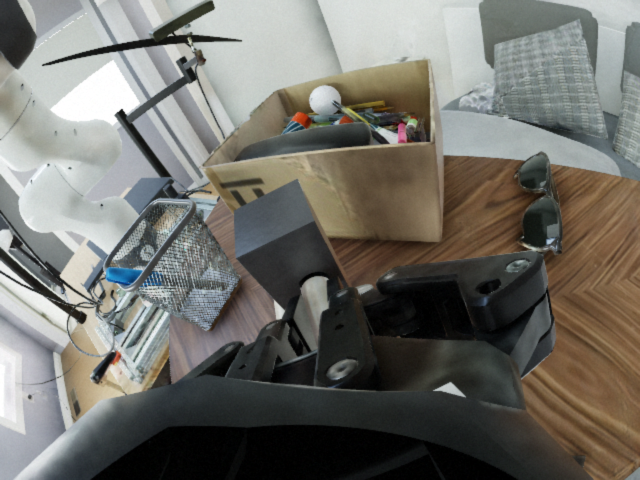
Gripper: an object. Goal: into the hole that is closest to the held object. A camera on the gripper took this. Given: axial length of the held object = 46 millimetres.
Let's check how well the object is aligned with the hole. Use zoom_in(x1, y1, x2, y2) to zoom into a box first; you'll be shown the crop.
zoom_in(270, 240, 370, 340)
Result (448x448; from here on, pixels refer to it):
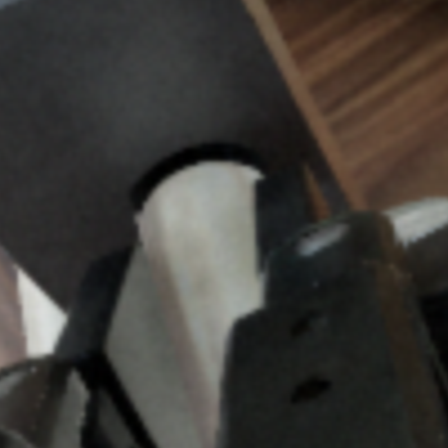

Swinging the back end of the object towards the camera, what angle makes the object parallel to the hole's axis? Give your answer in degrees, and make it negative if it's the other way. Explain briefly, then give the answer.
If it were straight, the object would be seen about 53° from end-on
It's seen about 48° from end-on
Its back end leans 53 - 48 = 5° nearer to the camera, so its leading end points further from the camera
Answer: -5

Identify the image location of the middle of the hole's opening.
(198, 191)

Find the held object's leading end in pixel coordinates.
(202, 206)

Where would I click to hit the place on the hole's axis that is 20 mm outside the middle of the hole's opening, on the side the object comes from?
(239, 316)

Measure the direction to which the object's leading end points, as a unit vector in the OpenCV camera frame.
[-0.25, -0.58, 0.77]

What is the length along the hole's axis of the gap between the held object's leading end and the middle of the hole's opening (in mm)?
3.2 mm

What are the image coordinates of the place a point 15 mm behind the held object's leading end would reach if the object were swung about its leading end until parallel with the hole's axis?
(233, 300)

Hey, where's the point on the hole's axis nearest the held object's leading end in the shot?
(204, 209)

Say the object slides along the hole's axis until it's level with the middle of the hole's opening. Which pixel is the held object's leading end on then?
(196, 187)
